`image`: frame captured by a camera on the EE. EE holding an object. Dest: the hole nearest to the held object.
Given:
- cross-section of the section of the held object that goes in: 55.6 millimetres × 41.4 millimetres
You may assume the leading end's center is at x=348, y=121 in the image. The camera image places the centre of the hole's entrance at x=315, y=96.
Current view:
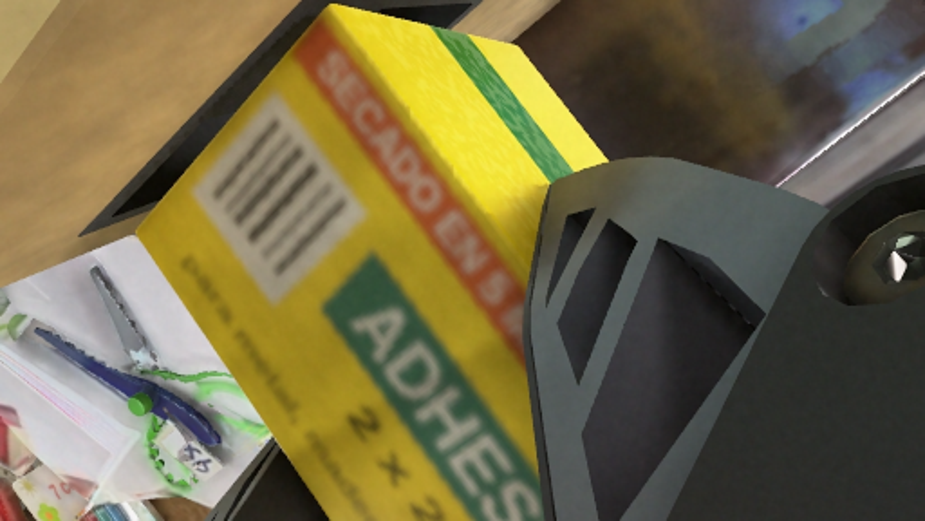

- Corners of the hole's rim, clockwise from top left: x=307, y=13, x=474, y=2, x=320, y=141, x=109, y=218
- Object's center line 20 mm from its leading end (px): x=428, y=226
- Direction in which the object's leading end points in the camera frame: [-0.60, -0.79, 0.13]
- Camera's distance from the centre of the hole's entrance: 12.0 cm
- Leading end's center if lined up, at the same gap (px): x=342, y=132
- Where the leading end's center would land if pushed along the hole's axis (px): x=320, y=84

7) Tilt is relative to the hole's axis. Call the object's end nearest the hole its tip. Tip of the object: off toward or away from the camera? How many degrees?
Away, 11°

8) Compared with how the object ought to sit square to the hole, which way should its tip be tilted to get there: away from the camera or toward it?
Toward it

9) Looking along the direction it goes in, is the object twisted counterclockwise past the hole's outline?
No.

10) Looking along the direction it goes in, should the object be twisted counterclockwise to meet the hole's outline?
Yes.

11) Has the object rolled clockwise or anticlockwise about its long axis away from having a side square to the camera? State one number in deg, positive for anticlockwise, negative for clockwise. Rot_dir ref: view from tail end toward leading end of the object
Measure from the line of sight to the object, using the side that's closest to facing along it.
27

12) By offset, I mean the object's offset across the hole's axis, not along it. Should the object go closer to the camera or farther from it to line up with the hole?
Farther

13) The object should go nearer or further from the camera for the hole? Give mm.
Further, 4.5 mm.
